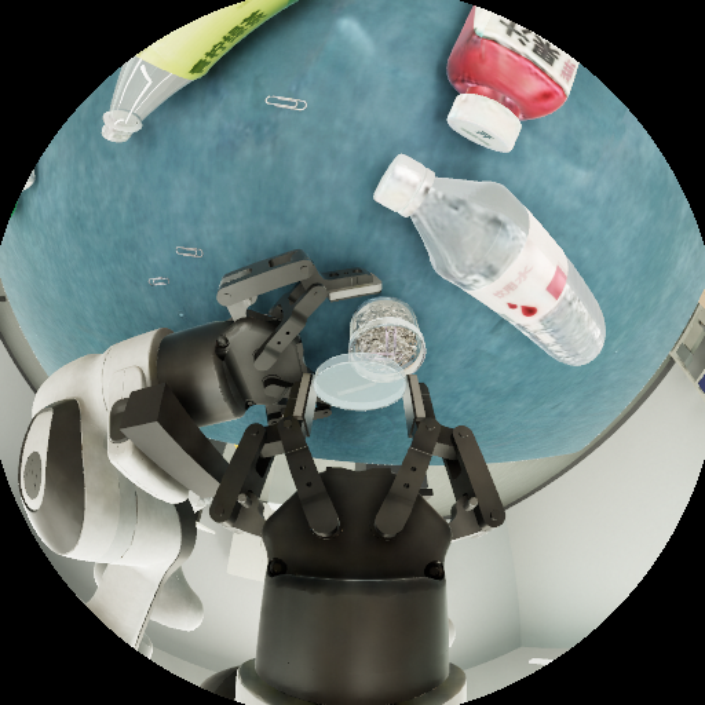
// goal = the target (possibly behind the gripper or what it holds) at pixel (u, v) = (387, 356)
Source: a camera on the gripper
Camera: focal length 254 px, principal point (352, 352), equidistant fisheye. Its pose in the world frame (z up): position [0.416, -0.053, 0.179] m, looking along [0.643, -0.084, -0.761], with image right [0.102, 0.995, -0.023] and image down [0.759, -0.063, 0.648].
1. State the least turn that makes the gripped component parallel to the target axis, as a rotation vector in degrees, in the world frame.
[-1, -10, 0]
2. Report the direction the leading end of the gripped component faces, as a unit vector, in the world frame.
[-0.17, 0.02, -0.98]
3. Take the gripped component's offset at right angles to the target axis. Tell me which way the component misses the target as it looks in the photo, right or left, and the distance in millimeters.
Left, 20 millimeters
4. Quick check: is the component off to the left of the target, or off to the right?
It's off to the left.
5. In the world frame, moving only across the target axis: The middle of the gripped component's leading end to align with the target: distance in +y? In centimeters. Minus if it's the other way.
+2.0
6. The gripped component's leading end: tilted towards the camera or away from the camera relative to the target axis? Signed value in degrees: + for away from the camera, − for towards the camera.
-10
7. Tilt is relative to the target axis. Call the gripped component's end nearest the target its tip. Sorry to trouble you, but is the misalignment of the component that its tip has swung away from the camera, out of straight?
No
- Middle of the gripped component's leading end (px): (360, 381)
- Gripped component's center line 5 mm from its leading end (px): (359, 387)
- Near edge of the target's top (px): (386, 323)
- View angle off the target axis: 42°
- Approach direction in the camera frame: [0.02, -0.65, 0.76]
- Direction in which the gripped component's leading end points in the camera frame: [0.03, -0.77, 0.64]
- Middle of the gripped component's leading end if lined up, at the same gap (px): (389, 377)
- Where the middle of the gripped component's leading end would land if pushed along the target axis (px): (360, 359)
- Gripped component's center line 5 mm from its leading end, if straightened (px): (360, 386)
